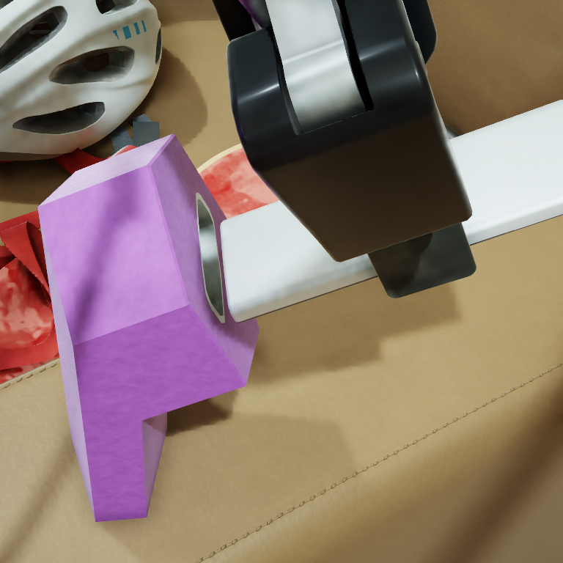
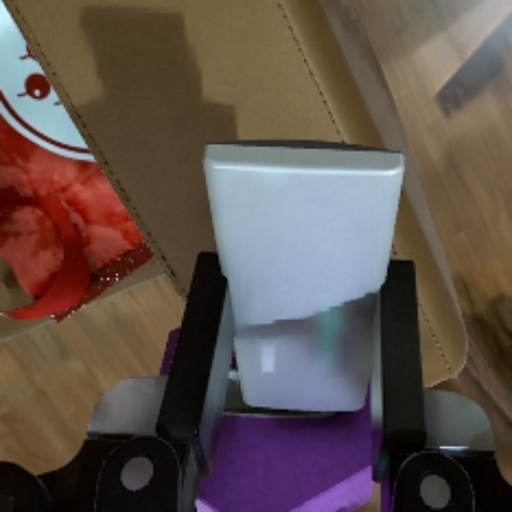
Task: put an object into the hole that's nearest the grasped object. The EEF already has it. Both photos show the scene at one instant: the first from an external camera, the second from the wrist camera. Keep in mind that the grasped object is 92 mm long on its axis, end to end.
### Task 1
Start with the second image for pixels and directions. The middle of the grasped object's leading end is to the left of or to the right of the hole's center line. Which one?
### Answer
right
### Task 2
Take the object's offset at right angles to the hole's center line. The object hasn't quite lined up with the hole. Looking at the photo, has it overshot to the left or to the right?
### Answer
It has overshot to the right.
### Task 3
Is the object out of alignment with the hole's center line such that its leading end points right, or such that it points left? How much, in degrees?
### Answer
1° left
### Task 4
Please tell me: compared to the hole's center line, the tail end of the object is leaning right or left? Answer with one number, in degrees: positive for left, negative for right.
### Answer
-1
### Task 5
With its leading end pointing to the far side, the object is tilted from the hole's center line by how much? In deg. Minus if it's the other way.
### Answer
0
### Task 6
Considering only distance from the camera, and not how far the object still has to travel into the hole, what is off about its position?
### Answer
It is too close to the camera
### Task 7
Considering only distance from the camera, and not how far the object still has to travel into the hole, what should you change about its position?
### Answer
Move it farther from the camera
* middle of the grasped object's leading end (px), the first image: (227, 271)
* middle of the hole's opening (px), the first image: (210, 255)
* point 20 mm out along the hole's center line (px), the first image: (280, 230)
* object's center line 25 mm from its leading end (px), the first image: (320, 239)
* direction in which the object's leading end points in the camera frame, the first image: [-0.93, 0.32, 0.20]
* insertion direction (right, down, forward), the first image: [-0.93, 0.32, 0.19]
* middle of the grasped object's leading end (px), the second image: (304, 397)
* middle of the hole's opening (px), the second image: (265, 392)
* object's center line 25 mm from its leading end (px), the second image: (303, 352)
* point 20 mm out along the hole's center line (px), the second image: (261, 357)
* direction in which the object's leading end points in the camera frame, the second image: [-0.03, 0.70, 0.71]
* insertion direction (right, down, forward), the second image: [-0.02, 0.70, 0.71]
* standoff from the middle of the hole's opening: 5 mm
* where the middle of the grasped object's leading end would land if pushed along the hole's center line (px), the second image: (304, 406)
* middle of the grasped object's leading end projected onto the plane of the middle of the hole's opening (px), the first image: (207, 278)
